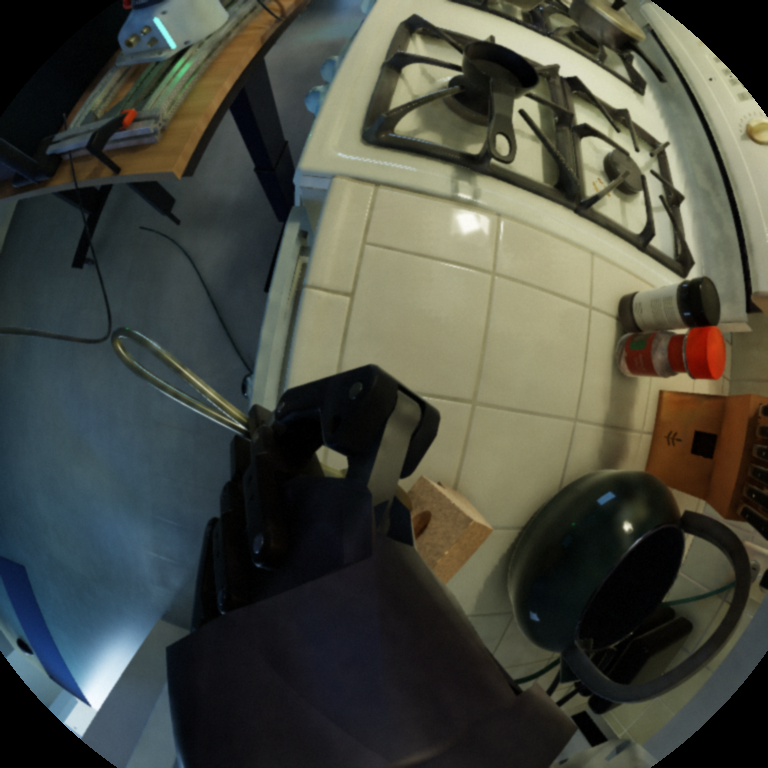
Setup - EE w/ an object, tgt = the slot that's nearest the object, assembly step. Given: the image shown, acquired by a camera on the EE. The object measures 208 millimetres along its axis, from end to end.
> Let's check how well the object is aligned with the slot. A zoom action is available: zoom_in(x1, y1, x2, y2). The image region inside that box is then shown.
zoom_in(300, 470, 450, 620)
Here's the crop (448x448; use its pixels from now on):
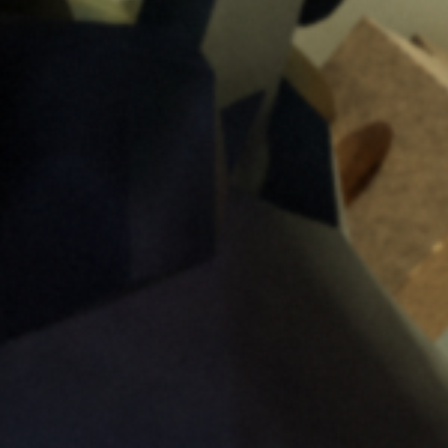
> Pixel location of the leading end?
(327, 137)
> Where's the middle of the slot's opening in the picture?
(336, 179)
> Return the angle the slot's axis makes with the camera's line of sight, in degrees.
34°
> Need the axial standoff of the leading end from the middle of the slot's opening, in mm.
5 mm
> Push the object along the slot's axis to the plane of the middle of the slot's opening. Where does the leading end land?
(340, 142)
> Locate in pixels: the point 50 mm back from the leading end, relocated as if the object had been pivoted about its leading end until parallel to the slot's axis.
(177, 74)
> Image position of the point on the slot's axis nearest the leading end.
(323, 175)
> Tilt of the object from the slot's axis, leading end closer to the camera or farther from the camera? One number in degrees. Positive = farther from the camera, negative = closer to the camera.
-20
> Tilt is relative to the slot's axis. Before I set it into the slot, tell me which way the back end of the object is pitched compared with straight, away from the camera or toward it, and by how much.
Away from the camera by 20°
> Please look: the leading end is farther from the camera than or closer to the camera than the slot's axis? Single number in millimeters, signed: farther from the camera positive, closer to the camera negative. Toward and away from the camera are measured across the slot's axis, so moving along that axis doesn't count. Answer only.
+3
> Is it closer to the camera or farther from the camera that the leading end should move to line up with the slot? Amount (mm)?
closer, 3 mm
